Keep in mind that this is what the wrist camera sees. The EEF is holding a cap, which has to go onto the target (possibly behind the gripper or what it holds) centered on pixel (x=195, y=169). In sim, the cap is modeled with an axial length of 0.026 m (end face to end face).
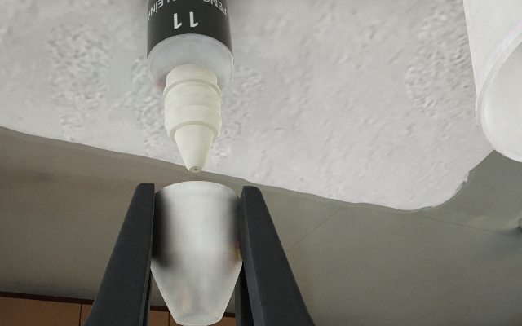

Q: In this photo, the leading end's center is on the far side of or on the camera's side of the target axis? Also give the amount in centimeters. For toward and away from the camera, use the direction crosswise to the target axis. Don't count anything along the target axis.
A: camera's side, 0.24 cm
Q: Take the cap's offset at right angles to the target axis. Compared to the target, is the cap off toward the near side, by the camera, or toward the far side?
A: Toward the near side, 2.4 mm.
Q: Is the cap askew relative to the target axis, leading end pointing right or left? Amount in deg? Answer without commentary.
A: left, 1 degree
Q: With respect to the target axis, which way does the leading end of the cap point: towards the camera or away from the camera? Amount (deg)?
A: towards, 1 degree
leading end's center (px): (194, 202)
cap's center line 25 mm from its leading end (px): (198, 317)
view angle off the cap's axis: 62 degrees
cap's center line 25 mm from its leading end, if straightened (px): (195, 316)
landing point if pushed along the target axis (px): (194, 164)
